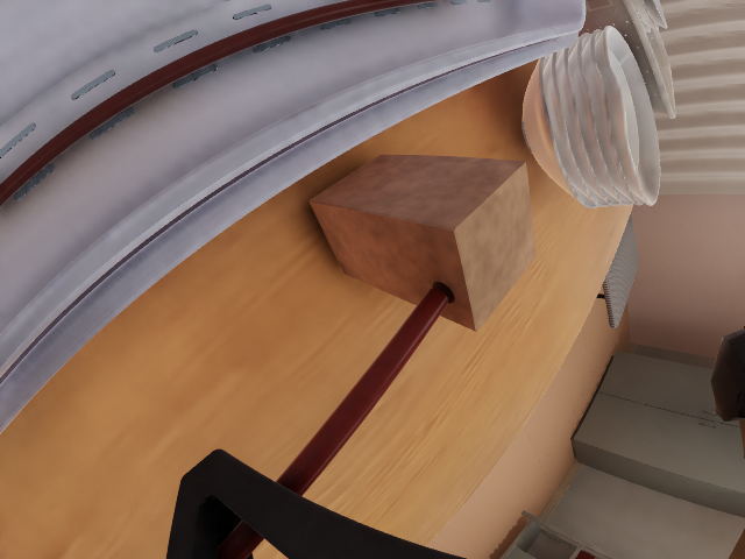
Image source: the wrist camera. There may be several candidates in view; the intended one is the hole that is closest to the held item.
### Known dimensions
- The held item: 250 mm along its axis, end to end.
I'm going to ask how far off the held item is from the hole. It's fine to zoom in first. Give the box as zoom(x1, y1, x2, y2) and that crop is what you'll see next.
zoom(350, 270, 470, 390)
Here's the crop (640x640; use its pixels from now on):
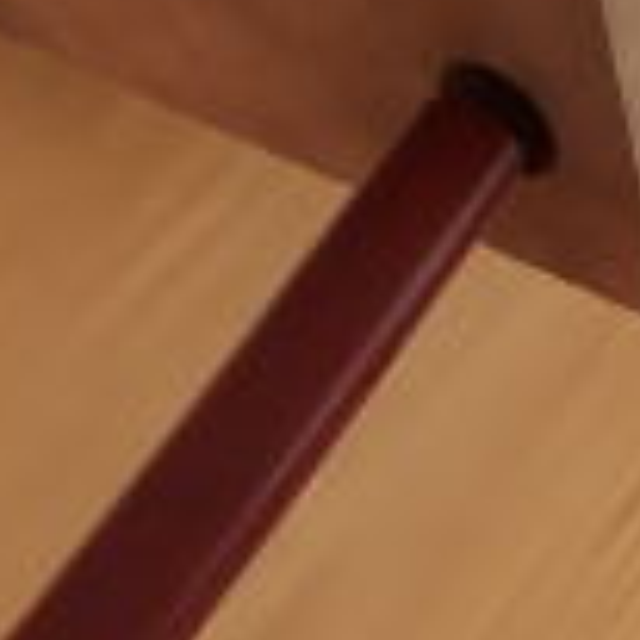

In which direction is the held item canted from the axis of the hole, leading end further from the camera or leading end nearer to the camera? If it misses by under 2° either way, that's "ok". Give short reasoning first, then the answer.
If it were straight, the held item would be seen about 61° from end-on
It's seen about 54° from end-on
Its back end leans 61 - 54 = 7° nearer to the camera, so its leading end points further from the camera
=> Further

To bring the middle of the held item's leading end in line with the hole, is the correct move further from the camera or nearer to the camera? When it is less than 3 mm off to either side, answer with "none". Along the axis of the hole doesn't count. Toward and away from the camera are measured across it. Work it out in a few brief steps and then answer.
Leading end at x=468, y=142, hole at x=496, y=119
Gap along the axis ≈ 2.4 mm
Pushed straight in, it lands at x=496, y=113
Its miss has a component of 3.7 px nearer to the camera
Scale that way ≈ 9.57 px/mm
Offset = 3.7 / 9.57 = 0.4 mm
=> none

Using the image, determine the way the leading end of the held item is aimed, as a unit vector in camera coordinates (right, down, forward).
[0.58, -0.63, 0.52]
